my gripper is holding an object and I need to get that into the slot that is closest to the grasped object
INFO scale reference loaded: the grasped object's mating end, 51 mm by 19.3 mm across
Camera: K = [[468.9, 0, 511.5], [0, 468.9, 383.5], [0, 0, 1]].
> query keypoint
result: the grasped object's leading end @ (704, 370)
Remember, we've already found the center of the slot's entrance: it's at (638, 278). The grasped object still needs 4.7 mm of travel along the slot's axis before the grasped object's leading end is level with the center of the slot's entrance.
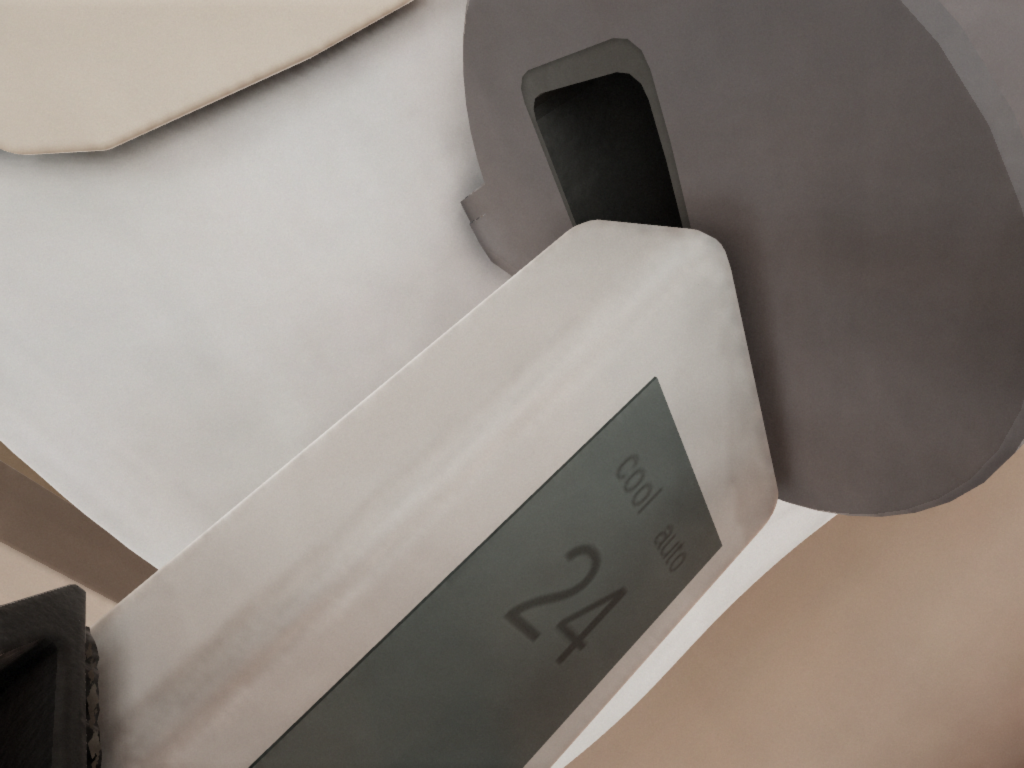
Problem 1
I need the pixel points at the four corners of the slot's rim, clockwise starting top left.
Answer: (527, 97), (642, 64), (733, 432), (636, 380)
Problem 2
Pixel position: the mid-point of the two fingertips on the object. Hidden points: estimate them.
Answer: (295, 715)
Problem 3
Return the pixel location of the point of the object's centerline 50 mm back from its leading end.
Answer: (421, 649)
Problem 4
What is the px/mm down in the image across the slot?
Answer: 6.5
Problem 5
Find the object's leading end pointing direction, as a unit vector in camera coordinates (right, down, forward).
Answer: [0.73, -0.65, 0.19]
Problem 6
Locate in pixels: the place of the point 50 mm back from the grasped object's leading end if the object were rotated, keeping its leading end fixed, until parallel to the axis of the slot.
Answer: (401, 620)
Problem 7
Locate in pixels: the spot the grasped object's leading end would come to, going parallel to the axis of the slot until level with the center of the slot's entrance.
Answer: (728, 349)
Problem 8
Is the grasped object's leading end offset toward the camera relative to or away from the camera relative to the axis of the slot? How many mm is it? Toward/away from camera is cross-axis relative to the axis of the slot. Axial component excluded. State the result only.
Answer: Toward, 6.0 mm
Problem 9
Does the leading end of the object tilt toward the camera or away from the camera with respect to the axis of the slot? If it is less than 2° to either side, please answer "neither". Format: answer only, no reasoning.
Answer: neither
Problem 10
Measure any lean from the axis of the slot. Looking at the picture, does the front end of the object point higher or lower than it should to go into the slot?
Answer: higher
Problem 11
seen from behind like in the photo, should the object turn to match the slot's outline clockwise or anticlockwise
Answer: anticlockwise
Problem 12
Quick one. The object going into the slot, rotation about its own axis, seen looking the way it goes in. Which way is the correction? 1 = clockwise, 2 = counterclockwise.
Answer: 2
